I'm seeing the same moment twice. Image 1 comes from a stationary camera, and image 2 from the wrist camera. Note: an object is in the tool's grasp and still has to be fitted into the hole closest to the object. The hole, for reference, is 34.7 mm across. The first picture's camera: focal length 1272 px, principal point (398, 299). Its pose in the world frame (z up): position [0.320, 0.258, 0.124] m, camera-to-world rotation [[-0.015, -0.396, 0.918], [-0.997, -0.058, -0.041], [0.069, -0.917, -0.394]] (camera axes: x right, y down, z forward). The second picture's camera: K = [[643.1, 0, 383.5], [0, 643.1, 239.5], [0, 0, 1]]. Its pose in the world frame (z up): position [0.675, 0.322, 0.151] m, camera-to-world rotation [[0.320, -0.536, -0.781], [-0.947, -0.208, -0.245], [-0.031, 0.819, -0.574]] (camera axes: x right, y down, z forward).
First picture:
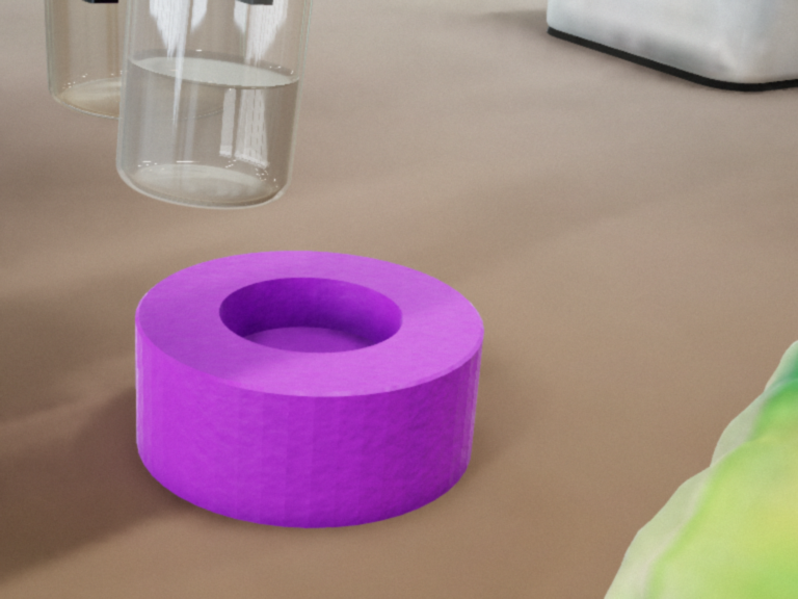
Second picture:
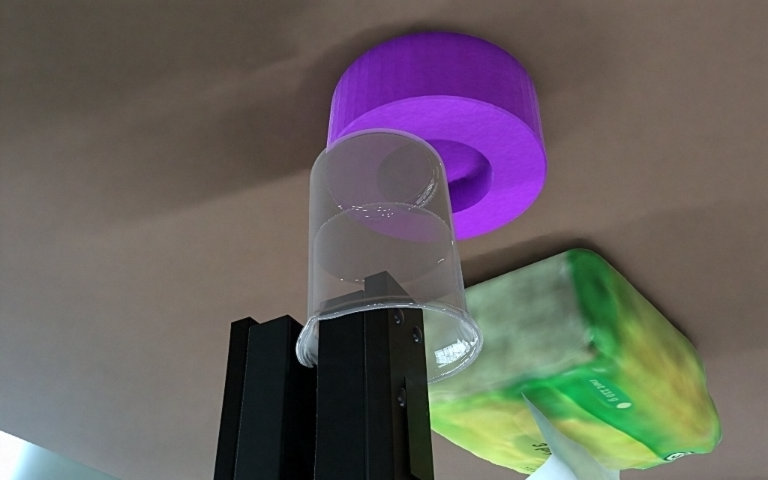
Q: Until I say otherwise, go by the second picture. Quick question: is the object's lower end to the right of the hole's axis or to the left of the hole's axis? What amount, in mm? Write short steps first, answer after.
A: Leading end at (377, 171), hole at (434, 180)
Gap along the axis ≈ 17.5 mm
Pushed straight in, it lands at (379, 121)
Its miss has a component of 55.1 px to the left
Scale that way ≈ 3.55 px/mm
Offset = 55.1 / 3.55 = 15.5 mm
Final answer: 15.5 mm left

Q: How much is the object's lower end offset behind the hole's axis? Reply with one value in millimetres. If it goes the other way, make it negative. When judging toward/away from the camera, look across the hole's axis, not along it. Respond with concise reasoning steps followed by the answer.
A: The second picture: leading end at (377, 171), hole at (434, 180)
The first picture: leading end at (203, 188), hole at (311, 312)
Let g be the gap along the axis, d the offset away from the second picture's camera, and s the offset to the right in the second picture
s ≈ -15.5 mm
In the second picture it looks -2.7 mm out along the axis: 0.76 g + 0.65 d + 0.03 s = -2.7
In the first picture it looks 23.2 mm out along the axis: 0.91 g - 0.39 d + 0.13 s = 23.2
Solving: g = 17.5 mm, d = -23.9 mm
Final answer: -23.9

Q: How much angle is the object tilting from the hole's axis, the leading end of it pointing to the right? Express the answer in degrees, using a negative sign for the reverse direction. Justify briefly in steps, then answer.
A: Leading end at (377, 171)
30 mm back along its center line: (384, 269)
If it were straight, that would be at (372, 271)
The difference has a component of 11.9 px to the right
At about 4.45 px/mm, that's 11.9 / 4.45 = 2.7 mm
Its tail end leans asin(2.7 / 30) = 5° that way, so its leading end points to the left
Final answer: -5

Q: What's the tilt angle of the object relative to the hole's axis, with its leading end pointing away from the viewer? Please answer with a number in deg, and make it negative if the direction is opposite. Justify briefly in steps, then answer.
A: If it were straight, the object would be seen about 49° from end-on
It's seen about 47° from end-on
Its tail end leans 49 - 47 = 2° toward the viewer, so its leading end points away from the viewer
Final answer: 2

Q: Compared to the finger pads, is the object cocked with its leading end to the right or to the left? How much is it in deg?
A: 0 degrees
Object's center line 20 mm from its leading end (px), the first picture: (212, 87)
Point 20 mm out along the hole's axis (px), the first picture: (316, 212)
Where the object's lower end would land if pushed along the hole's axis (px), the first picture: (202, 271)
